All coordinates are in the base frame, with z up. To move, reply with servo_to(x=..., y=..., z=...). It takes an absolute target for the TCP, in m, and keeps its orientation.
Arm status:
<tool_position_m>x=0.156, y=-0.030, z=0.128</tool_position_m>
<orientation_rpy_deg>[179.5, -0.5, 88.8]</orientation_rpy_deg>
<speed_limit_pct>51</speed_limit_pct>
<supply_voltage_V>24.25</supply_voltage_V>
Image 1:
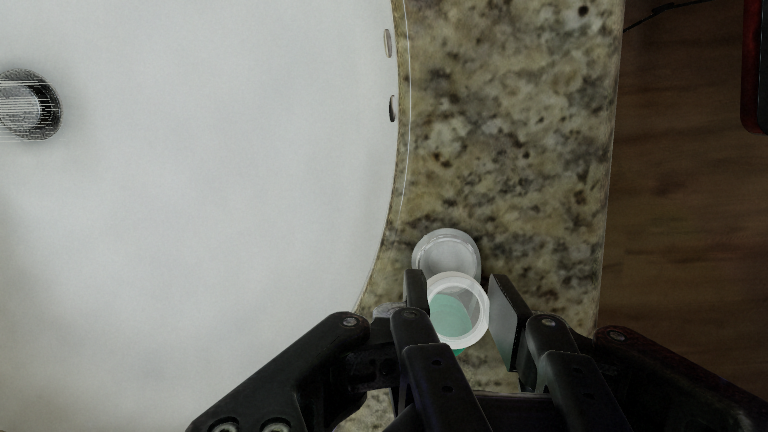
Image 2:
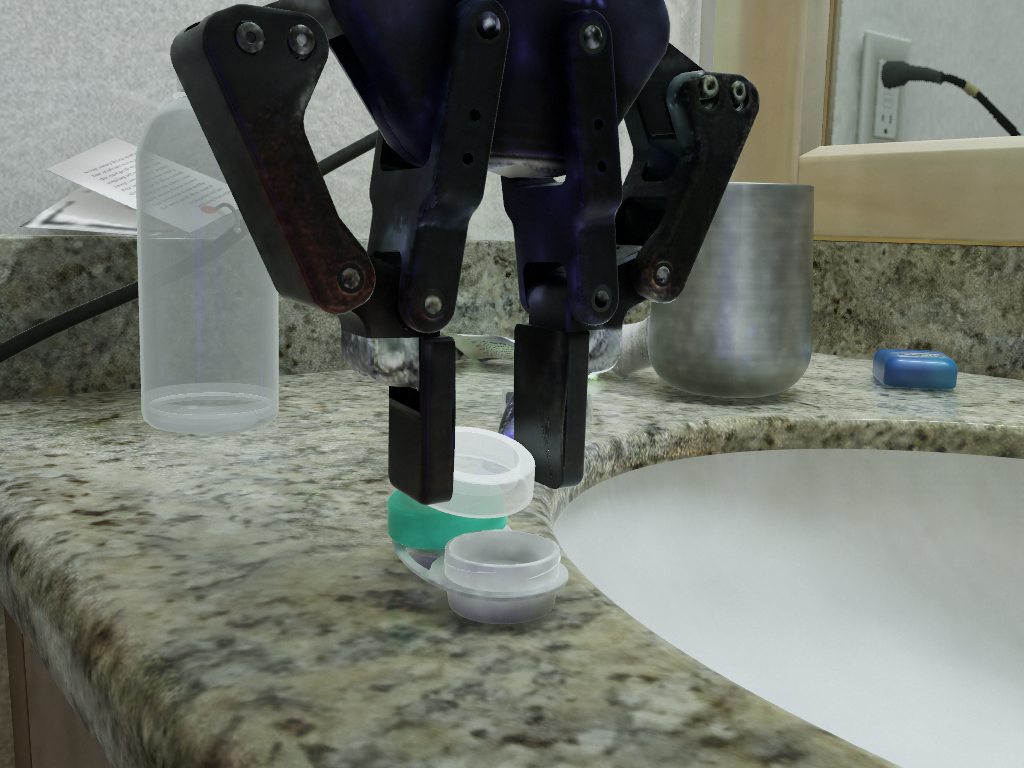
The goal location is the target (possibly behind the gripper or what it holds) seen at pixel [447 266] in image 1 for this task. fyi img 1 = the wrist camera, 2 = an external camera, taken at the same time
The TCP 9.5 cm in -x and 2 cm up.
servo_to(x=0.061, y=-0.030, z=0.148)
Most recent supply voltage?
24.25 V
